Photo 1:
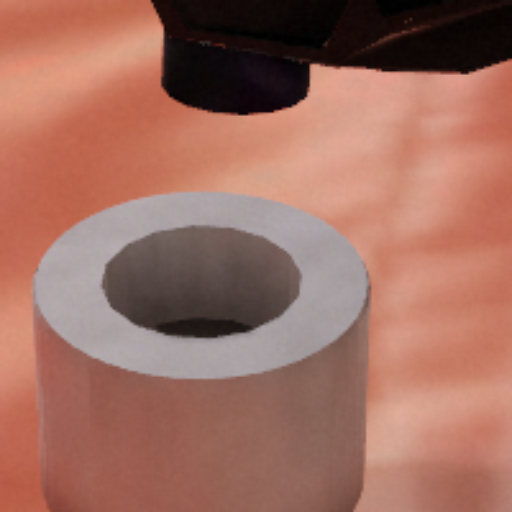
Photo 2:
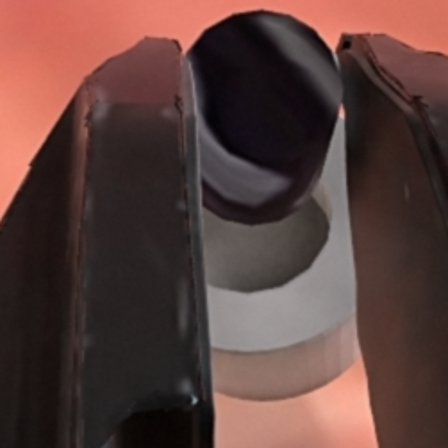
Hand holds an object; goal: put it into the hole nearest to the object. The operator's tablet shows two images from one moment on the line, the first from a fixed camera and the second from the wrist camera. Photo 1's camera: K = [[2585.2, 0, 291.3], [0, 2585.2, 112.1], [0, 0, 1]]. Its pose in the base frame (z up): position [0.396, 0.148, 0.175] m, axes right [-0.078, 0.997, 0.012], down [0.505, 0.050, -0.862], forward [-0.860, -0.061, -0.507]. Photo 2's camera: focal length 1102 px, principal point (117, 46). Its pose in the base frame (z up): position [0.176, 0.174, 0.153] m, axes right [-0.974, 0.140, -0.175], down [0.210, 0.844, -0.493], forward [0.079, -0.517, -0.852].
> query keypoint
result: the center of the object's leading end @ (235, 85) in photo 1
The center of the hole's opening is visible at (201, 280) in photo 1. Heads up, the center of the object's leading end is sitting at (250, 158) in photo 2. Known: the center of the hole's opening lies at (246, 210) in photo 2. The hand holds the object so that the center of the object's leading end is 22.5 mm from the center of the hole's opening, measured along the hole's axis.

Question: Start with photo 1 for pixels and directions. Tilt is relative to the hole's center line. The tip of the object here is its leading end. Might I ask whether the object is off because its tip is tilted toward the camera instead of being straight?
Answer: Yes
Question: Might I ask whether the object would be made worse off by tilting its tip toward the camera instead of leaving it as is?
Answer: Yes
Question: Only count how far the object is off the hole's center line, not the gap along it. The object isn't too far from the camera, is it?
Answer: Yes, it is.
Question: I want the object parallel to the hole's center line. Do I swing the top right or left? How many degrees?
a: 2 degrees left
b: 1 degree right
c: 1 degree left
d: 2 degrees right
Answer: a
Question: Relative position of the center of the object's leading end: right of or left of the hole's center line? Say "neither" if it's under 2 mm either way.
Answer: right
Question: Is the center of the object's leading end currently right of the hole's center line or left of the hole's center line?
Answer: right
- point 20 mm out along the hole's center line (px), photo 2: (232, 142)
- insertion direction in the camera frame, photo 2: [0.18, 0.49, 0.85]
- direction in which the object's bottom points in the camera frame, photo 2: [0.05, 0.49, 0.87]
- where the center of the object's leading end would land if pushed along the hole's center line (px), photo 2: (264, 233)
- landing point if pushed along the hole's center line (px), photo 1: (235, 273)
